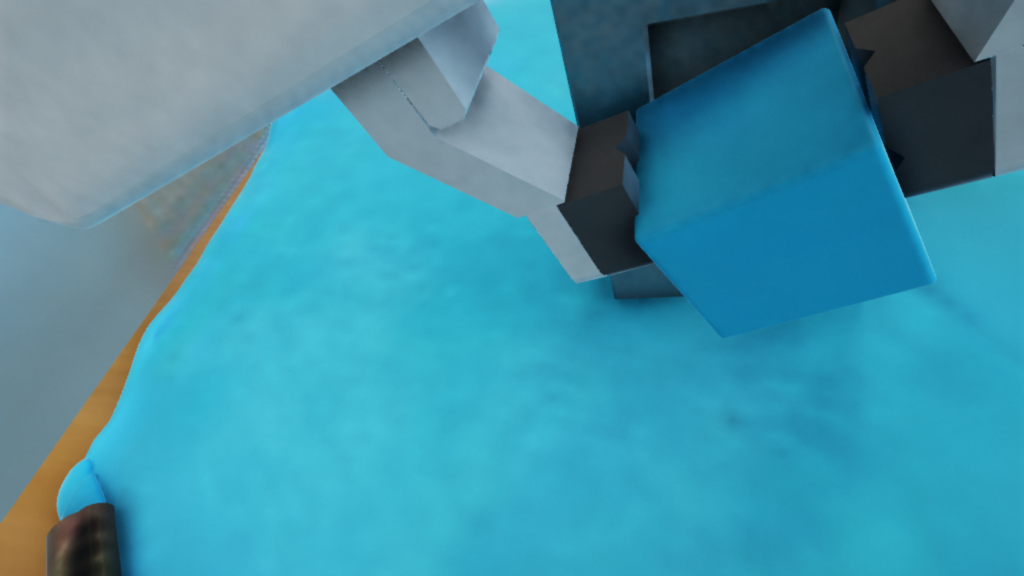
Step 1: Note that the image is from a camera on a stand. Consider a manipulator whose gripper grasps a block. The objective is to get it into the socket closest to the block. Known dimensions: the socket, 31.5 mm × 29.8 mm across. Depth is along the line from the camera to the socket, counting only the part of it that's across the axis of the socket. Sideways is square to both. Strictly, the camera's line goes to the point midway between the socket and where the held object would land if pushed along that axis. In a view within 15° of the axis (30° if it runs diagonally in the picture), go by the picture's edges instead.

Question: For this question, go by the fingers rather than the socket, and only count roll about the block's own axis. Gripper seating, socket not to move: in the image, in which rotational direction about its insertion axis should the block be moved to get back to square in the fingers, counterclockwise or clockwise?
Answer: Clockwise

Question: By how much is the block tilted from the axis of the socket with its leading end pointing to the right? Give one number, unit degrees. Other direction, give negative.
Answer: -0.4

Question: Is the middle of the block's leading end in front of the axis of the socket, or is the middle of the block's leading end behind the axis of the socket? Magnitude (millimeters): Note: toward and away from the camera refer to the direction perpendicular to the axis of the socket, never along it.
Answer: 1.9 mm behind

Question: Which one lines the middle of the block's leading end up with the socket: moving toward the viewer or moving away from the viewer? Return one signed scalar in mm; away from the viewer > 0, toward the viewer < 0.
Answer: -1.9

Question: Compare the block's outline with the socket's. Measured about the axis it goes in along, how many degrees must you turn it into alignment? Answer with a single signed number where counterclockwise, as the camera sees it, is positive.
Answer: -24.6 degrees

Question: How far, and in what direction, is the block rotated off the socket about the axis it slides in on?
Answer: 24.6 degrees counterclockwise

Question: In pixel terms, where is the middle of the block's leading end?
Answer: (757, 124)

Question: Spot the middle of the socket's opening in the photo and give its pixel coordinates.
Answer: (749, 94)

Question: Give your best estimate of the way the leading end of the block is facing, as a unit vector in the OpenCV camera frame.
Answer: [0.14, -0.79, 0.60]

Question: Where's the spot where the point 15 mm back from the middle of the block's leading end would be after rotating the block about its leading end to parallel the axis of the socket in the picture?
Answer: (769, 191)

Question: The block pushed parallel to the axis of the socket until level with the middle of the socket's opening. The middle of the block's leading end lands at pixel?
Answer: (753, 103)
